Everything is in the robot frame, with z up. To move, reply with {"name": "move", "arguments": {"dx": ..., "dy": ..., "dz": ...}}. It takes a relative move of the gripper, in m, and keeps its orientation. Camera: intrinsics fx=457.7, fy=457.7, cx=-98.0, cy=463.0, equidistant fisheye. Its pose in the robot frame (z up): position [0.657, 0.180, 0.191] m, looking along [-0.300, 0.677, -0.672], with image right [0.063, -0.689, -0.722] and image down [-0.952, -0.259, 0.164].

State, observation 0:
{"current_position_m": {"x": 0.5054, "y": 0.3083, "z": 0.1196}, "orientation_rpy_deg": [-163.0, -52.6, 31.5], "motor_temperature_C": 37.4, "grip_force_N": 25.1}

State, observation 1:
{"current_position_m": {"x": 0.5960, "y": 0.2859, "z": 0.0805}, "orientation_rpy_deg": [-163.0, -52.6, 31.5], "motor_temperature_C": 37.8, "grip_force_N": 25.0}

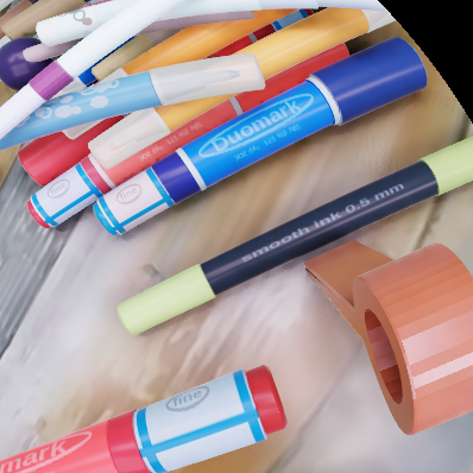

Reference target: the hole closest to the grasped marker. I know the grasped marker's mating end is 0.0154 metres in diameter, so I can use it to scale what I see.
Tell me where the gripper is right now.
{"x": 0.5960, "y": 0.2859, "z": 0.0805}
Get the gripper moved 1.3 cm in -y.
{"name": "move", "arguments": {"dx": 0.0000, "dy": -0.0130, "dz": 0.0000}}
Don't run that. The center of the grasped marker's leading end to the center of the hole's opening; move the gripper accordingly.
{"name": "move", "arguments": {"dx": 0.0135, "dy": -0.0233, "dz": -0.0036}}
